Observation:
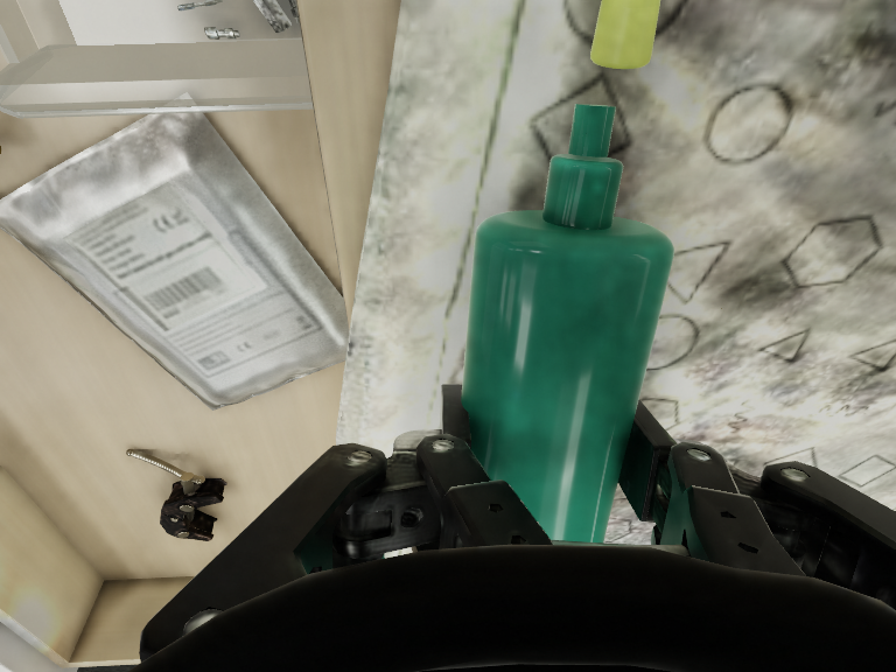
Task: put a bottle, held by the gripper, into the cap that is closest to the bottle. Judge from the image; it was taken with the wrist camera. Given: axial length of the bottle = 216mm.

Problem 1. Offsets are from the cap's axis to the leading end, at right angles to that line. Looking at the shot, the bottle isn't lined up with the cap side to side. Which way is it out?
Left

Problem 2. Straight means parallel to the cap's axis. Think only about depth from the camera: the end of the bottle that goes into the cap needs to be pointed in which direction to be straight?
Toward the camera

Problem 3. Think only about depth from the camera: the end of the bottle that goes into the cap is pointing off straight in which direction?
Away from the camera

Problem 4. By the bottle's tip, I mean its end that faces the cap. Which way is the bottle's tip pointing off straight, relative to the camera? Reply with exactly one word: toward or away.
away
